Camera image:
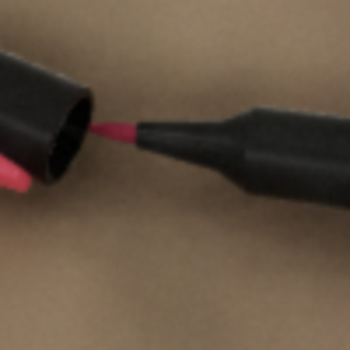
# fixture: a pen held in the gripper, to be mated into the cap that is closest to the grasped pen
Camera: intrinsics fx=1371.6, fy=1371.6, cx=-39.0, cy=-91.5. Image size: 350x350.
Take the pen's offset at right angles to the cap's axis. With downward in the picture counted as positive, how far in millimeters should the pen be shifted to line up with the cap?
+1.6 mm

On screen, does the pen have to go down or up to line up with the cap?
Down

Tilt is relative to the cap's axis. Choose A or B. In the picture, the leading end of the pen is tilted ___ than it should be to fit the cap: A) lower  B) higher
A
